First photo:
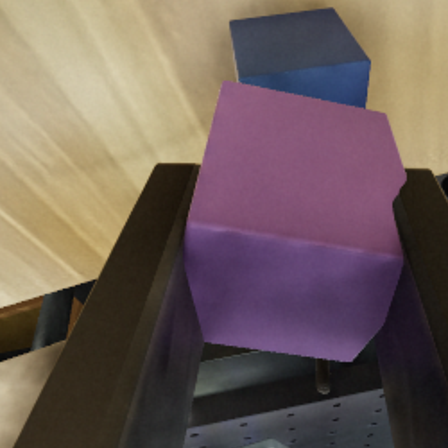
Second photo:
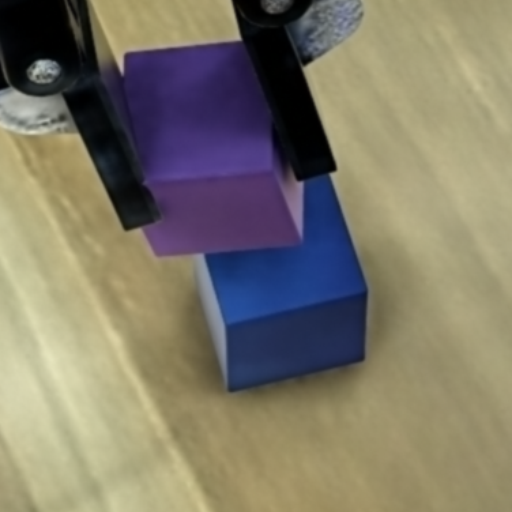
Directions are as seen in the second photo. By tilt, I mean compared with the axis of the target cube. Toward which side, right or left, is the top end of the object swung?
left
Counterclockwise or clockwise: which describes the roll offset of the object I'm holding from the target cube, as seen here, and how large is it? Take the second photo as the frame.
Clockwise, 16°.
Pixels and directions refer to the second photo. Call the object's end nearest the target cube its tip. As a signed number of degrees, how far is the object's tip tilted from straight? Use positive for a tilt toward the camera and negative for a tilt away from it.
-2°
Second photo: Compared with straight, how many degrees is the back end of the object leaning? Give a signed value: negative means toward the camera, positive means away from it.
-2°
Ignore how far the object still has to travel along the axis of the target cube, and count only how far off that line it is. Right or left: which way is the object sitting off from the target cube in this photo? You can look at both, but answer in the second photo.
left
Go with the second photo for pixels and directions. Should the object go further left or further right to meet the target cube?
right
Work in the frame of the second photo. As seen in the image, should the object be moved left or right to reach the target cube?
Right
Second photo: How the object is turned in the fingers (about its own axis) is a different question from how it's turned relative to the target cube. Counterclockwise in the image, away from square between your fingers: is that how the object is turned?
No
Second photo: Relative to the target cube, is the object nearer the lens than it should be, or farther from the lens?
Farther
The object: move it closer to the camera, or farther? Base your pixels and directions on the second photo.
Closer
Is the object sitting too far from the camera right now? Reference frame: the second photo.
Yes
